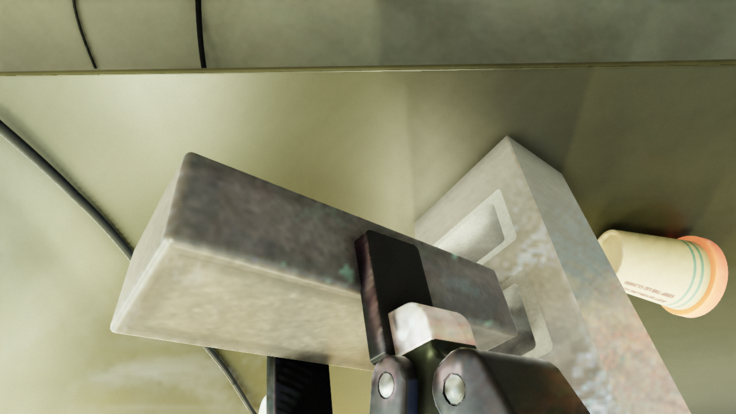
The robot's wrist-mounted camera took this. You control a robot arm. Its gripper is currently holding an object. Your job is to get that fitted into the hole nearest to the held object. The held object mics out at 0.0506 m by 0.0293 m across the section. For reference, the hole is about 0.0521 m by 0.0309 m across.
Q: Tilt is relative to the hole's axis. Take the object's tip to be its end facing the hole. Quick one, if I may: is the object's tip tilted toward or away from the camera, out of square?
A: Away
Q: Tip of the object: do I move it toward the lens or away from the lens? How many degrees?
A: Toward the lens, 11°
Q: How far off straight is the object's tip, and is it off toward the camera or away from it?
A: 11°, away from the camera
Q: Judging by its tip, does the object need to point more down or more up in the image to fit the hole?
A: down
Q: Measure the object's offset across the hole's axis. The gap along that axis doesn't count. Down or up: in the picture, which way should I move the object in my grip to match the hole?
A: down
